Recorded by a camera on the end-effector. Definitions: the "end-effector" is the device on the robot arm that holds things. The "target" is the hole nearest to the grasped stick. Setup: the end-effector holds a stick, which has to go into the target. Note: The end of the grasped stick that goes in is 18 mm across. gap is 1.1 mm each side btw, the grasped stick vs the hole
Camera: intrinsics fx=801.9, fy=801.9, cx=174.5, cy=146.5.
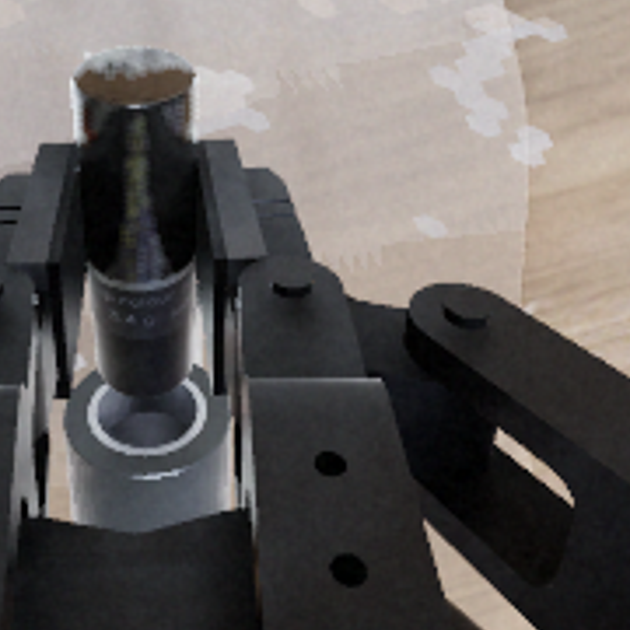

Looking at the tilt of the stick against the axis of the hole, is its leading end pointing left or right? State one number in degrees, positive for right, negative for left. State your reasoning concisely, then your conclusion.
Leading end at (145, 361)
50 mm back along its center line: (136, 140)
If it were straight, that would be at (136, 116)
The difference has a component of 0.3 px left
At about 6.42 px/mm, that's 0.3 / 6.42 = 0.0 mm
Its rear end leans asin(0.0 / 50) = 0° that way
Answer: 0
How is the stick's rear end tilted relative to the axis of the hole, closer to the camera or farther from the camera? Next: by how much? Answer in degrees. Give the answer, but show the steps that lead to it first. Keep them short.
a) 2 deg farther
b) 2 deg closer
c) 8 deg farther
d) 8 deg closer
If it were straight, the stick would be seen about 49° from end-on
It's seen about 41° from end-on
Its rear end leans 49 - 41 = 8° closer to the camera, so its leading end points farther from the camera
Answer: d
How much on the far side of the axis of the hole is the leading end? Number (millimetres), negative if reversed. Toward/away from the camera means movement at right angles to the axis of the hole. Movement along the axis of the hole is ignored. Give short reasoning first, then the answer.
Leading end at (145, 361), hole at (147, 409)
Gap along the axis ≈ 15.9 mm
Pushed straight in, it lands at (147, 425)
Its miss has a component of 16.1 px closer to the camera
Scale that way ≈ 3.72 px/mm
Offset = 16.1 / 3.72 = 4.3 mm
Answer: -4.3
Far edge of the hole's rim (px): (146, 374)
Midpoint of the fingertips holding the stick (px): (139, 212)
